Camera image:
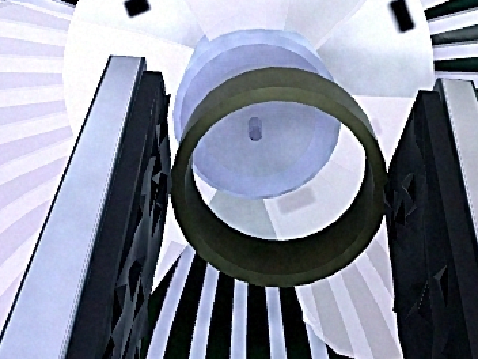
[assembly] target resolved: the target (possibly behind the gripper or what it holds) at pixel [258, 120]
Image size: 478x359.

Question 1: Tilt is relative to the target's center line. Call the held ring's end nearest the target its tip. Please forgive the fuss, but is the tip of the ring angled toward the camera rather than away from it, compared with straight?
Yes

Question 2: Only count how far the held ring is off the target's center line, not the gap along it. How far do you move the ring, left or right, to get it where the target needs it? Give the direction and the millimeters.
2.3 mm left

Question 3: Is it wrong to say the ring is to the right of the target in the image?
No

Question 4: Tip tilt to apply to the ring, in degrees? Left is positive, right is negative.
+4.0°

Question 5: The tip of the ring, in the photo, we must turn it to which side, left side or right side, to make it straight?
left

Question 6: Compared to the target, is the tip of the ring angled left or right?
Right.
